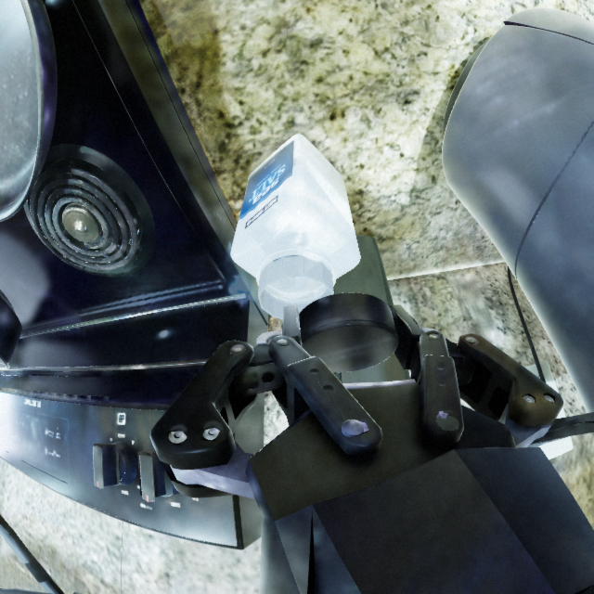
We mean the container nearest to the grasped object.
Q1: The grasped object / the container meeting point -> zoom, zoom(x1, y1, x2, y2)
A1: zoom(240, 190, 530, 480)
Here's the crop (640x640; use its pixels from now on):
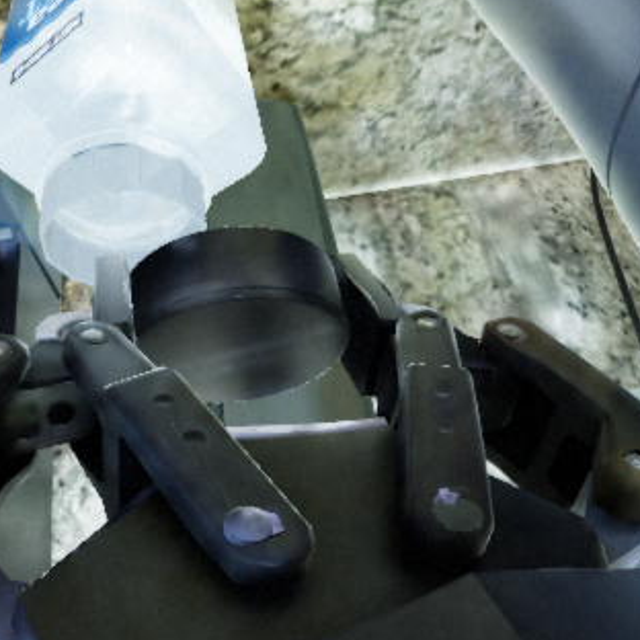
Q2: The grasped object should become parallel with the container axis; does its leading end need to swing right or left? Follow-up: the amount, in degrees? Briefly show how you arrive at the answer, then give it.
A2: Leading end at [229, 292]
10 mm back along its center line: [233, 326]
If it were straight, that would be at [233, 326]
The difference has a component of 0.2 px right
At about 4.03 px/mm, that's 0.2 / 4.03 = 0.0 mm
Its tail end leans asin(0.0 / 10) = 0° that way
Answer: 0°
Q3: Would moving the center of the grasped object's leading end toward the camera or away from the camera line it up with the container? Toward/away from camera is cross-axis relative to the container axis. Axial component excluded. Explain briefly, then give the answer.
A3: Leading end at [229, 292], container at [123, 243]
Gap along the axis ≈ 25.5 mm
Pushed straight on, it lands at [220, 215]
Its miss has a component of 21.6 px toward the camera
Scale that way ≈ 2.2 px/mm
Offset = 21.6 / 2.2 = 9.8 mm
Answer: Away
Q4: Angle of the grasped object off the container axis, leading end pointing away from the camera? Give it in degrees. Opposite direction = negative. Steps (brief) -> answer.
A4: If it were straight, the grasped object would be seen about 57° from end-on
It's seen about 58° from end-on
Its tail end leans 58 - 57 = 1° away from the camera, so its leading end points toward the camera
Answer: -1
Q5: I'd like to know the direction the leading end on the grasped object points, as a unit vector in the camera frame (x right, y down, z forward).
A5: [-0.01, -0.79, 0.61]
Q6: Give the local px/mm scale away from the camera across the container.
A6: 2.1
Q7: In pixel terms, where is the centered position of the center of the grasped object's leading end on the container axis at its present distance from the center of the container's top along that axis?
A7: [124, 319]
